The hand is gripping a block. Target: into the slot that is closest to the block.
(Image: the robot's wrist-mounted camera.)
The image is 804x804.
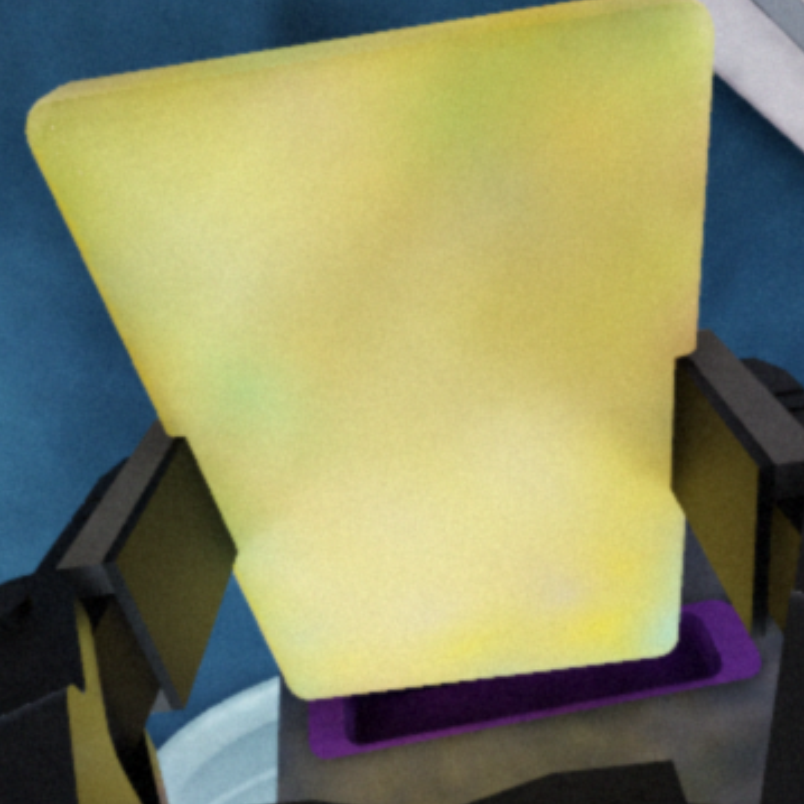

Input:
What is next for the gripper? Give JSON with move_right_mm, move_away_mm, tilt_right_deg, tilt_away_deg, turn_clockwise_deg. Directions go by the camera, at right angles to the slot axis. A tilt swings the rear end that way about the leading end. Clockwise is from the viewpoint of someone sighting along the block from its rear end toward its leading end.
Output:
{"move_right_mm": 8.4, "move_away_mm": 0.6, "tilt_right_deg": 0, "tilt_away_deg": -5, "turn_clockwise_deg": -5}

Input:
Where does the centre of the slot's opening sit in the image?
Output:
(526, 676)

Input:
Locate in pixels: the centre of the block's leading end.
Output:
(478, 658)

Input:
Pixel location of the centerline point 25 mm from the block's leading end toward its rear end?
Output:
(460, 566)

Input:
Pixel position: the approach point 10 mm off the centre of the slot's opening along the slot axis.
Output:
(522, 648)

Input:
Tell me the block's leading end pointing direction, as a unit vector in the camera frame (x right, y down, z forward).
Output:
[0.17, 0.79, 0.59]

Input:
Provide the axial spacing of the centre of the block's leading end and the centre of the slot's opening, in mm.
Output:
10.1

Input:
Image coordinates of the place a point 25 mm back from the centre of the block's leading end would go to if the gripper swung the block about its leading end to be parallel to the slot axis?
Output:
(461, 577)
